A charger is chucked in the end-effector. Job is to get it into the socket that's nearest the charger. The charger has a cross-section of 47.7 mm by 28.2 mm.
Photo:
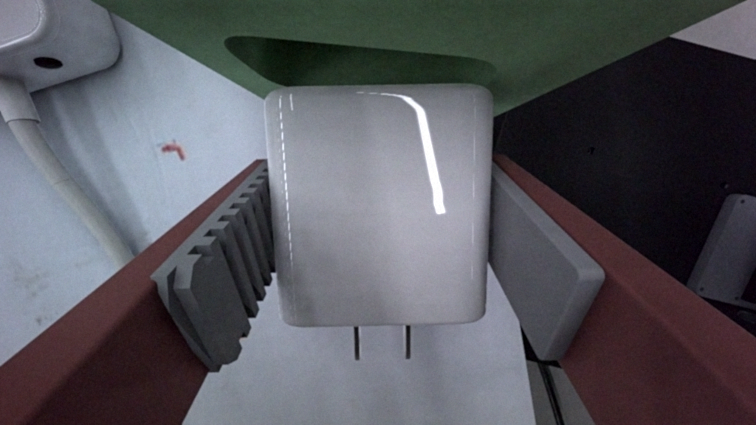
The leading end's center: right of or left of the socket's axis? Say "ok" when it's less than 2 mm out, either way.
Right
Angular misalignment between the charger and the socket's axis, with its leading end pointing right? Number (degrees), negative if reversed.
-7
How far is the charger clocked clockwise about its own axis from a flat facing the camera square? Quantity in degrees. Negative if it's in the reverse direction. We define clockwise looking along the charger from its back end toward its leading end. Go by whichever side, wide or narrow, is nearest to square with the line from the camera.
1
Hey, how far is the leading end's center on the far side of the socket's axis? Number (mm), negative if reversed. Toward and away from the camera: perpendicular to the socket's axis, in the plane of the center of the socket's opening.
2.6
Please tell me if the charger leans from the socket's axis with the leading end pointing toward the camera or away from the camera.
Away
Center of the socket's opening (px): (364,77)
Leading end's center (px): (378,100)
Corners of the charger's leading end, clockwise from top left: (251,83), (505,78), (460,111), (294,114)
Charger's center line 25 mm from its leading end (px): (380,207)
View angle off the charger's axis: 76°
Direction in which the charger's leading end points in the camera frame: [-0.02, -0.99, -0.14]
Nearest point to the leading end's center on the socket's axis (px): (363,95)
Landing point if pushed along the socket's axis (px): (379,83)
